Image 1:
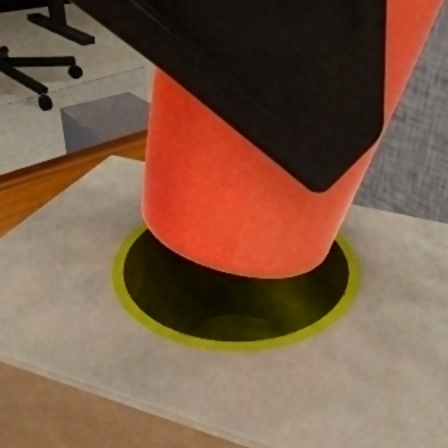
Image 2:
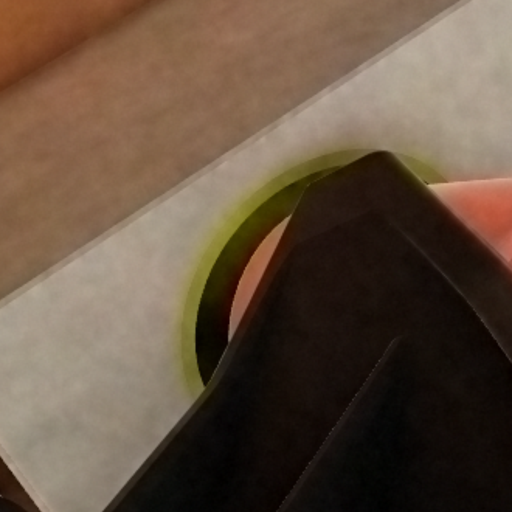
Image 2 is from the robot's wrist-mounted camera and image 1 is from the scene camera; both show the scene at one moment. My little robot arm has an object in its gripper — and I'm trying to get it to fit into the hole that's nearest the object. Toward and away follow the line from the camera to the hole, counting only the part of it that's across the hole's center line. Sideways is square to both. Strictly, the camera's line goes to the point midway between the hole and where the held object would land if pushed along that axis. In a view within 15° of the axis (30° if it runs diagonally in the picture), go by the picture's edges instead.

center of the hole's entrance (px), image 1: [235, 260]
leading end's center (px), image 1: [232, 236]
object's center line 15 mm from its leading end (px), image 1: [253, 157]
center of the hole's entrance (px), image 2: [337, 310]
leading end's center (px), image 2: [342, 321]
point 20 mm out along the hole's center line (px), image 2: [421, 381]
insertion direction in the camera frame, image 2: [-0.50, -0.34, 0.79]
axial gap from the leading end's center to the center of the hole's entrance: 4 mm
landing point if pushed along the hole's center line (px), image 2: [326, 308]
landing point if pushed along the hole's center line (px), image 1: [232, 254]

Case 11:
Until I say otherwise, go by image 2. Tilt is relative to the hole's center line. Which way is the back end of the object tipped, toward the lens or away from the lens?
Toward the lens

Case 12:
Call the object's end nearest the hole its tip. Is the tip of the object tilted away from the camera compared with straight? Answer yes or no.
yes

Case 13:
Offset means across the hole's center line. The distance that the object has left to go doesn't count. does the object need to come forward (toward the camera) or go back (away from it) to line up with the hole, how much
back, 2 mm

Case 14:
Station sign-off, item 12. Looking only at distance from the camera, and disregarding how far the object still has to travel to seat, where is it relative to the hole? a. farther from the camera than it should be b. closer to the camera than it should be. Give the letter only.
b

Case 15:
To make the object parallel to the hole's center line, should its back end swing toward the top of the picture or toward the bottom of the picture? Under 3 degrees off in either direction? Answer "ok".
down

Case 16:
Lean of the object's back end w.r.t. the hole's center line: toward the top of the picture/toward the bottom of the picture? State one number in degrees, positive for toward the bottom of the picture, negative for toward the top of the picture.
-12
